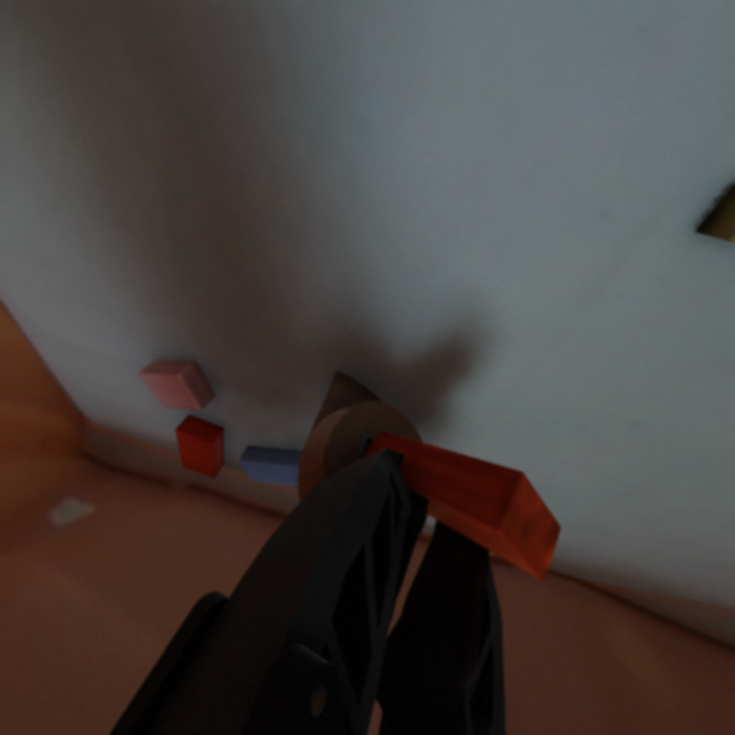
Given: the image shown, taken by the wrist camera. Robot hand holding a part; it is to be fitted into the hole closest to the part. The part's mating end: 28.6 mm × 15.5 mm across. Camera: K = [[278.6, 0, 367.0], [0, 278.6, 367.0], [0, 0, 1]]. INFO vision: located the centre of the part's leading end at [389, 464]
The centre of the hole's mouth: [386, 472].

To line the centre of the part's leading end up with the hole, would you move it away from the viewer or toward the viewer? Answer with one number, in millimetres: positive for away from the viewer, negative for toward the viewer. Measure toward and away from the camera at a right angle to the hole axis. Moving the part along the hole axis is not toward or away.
1.1
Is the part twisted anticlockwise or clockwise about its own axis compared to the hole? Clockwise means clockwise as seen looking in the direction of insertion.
clockwise
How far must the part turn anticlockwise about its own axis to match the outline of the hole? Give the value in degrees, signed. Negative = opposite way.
8
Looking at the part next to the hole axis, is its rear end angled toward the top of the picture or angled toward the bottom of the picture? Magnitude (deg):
19 deg down
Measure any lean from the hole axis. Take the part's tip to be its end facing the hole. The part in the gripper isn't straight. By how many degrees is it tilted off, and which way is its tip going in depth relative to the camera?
8°, tip away from the camera
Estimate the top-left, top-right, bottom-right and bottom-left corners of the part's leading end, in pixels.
[380, 429], [416, 468], [398, 498], [357, 460]
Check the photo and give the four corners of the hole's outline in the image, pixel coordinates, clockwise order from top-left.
[367, 436], [412, 469], [405, 507], [354, 475]
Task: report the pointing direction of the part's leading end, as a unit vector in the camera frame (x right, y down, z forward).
[-0.54, 0.02, 0.84]
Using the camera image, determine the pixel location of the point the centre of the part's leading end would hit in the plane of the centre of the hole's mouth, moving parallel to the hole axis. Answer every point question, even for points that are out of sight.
[383, 465]
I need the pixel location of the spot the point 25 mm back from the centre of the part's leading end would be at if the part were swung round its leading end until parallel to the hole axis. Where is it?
[438, 458]
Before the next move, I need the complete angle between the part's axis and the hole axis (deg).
21
